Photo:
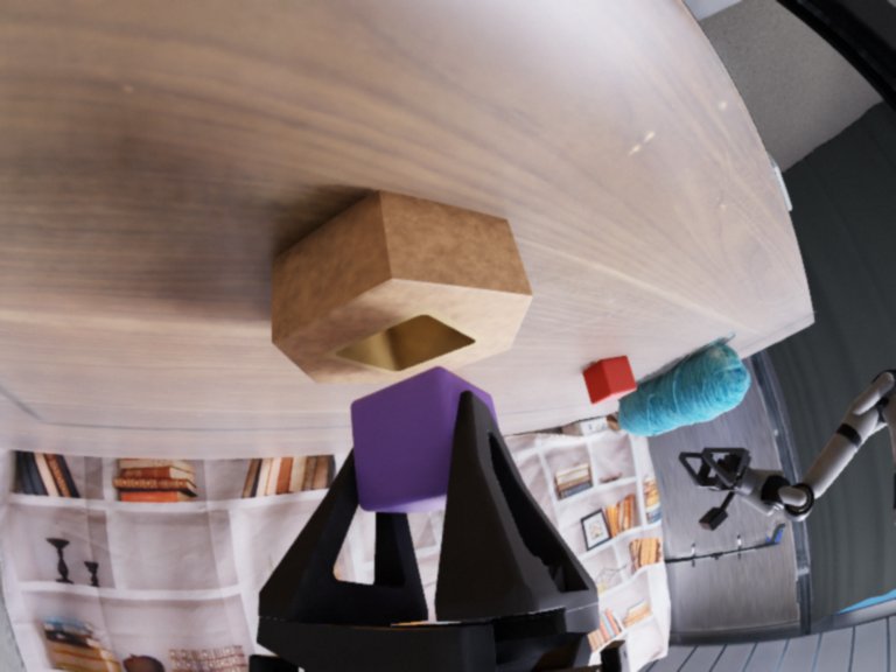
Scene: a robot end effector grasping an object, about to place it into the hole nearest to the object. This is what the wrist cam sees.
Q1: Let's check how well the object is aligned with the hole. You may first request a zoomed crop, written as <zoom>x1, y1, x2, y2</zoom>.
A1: <zoom>280, 240, 570, 530</zoom>
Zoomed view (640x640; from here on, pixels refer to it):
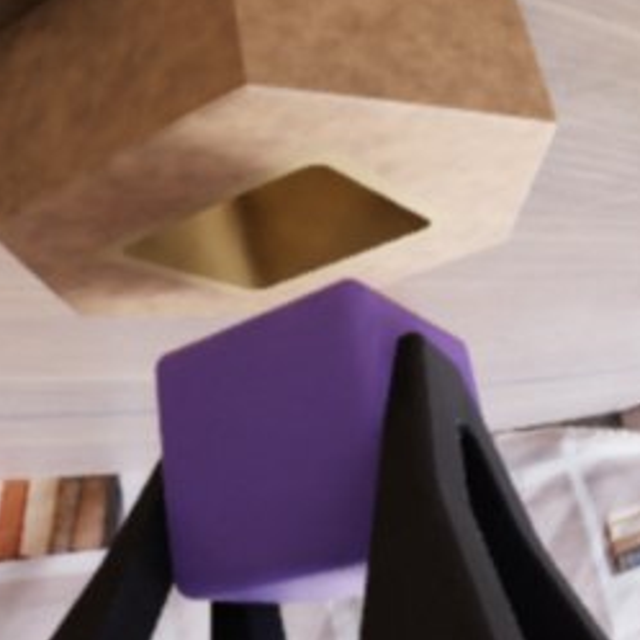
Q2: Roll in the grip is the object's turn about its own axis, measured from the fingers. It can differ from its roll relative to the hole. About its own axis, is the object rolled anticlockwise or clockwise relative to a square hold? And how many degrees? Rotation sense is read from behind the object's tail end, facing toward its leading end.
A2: 0 degrees
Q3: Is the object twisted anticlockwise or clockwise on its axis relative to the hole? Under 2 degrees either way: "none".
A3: none
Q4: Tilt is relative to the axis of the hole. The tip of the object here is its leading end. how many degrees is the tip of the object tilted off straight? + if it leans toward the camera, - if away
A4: -9°
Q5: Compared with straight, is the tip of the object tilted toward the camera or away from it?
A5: The tip is tilted 9° away from the camera.
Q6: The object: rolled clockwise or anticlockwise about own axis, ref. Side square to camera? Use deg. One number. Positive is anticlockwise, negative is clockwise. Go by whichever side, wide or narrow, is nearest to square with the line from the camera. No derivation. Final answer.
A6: 31
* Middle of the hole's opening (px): (282, 237)
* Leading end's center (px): (314, 346)
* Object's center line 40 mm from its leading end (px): (351, 573)
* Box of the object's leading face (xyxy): [149, 268, 466, 402]
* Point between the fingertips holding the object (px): (312, 390)
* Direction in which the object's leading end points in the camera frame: [-0.17, -0.85, 0.50]
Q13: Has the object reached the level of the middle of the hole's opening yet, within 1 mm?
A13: No
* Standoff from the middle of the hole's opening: 21 mm
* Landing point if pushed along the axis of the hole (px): (294, 235)
